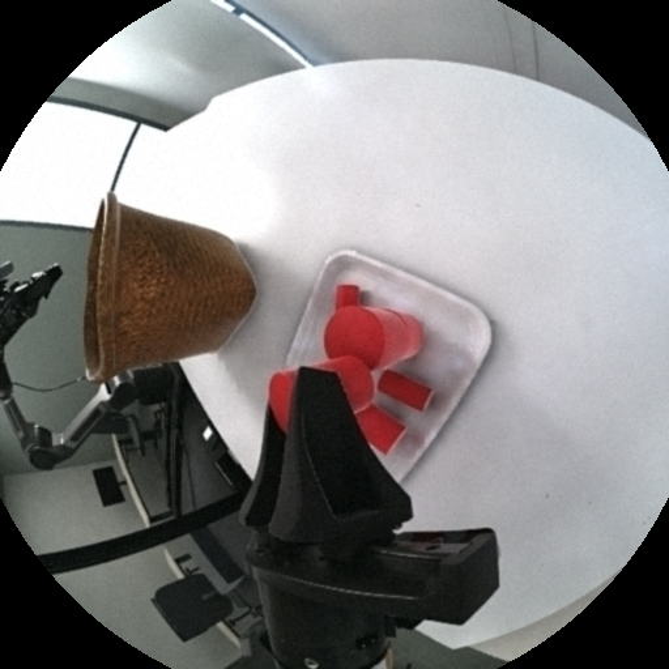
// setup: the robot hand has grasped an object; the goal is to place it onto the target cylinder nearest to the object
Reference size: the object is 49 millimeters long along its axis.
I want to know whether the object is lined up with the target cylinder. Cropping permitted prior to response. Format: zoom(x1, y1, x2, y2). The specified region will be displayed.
zoom(210, 230, 490, 510)
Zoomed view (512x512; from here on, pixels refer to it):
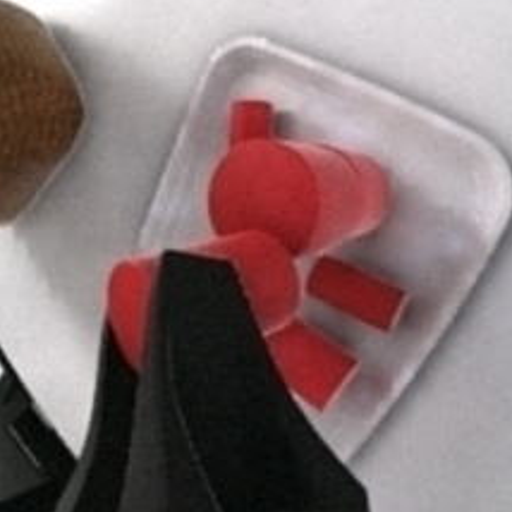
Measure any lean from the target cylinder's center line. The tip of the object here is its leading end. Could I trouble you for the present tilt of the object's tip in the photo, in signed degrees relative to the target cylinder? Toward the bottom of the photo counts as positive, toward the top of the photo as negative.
-2.9°
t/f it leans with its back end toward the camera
false
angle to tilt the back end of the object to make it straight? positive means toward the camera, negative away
+14.8°
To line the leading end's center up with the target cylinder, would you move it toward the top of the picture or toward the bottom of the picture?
up
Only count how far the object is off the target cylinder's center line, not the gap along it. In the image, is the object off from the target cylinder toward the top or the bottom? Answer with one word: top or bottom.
bottom
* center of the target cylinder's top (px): (258, 202)
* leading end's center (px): (261, 280)
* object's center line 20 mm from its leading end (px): (216, 296)
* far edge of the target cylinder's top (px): (207, 215)
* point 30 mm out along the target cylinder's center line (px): (207, 206)
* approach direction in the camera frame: [0.56, -0.01, 0.83]
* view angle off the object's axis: 47.0°
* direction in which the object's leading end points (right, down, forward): [0.74, -0.12, 0.67]
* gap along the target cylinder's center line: 5.4 mm
